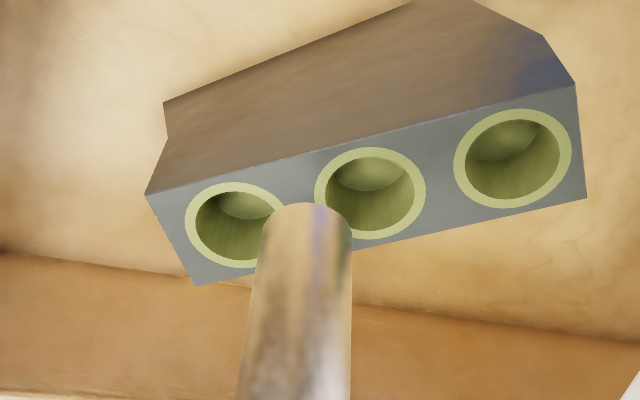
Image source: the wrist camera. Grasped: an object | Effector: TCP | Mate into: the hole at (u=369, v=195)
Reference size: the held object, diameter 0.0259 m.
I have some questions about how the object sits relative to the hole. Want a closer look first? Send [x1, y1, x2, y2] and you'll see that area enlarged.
[130, 20, 510, 400]
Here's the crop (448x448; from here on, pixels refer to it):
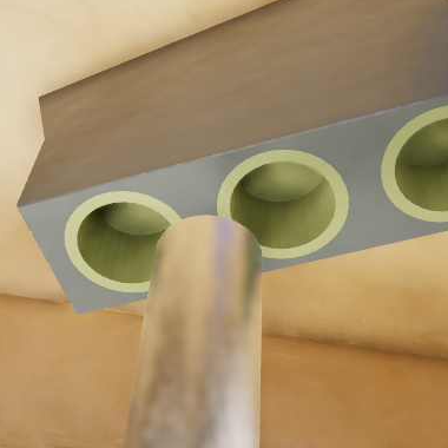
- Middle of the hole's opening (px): (282, 206)
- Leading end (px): (209, 251)
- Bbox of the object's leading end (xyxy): [156, 211, 262, 288]
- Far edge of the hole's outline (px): (281, 248)
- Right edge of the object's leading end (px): (262, 252)
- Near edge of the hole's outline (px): (283, 161)
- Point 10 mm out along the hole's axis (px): (284, 227)
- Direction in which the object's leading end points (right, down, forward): [0.05, -0.66, 0.75]
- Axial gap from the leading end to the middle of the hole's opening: 30.7 mm
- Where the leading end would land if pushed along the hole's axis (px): (213, 183)
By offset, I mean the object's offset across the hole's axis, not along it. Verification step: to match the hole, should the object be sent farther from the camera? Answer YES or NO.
YES
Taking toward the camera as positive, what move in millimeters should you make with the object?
-7.9 mm
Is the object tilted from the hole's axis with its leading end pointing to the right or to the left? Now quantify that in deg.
Right, 1°
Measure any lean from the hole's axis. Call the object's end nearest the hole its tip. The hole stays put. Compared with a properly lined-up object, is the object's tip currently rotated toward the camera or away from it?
The tip is rotated 6° toward the camera.
